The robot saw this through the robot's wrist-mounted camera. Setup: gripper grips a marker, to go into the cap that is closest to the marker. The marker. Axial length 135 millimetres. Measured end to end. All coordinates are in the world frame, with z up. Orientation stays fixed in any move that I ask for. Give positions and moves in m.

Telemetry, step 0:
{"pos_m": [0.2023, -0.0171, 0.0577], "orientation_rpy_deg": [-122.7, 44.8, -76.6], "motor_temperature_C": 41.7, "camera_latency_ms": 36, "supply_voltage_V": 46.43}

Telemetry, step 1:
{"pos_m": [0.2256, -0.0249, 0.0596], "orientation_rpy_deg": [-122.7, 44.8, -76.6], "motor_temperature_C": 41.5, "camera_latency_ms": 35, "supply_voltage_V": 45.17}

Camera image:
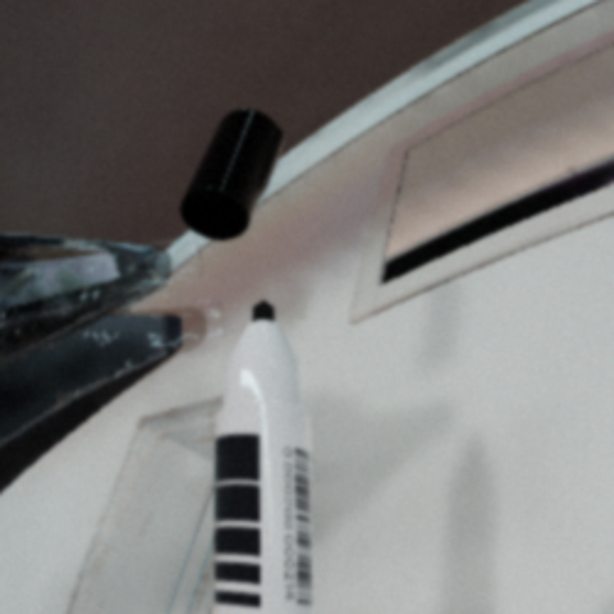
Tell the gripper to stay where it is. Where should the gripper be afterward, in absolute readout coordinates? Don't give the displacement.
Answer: [0.2256, -0.0249, 0.0596]

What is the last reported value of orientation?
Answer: [-122.7, 44.8, -76.6]
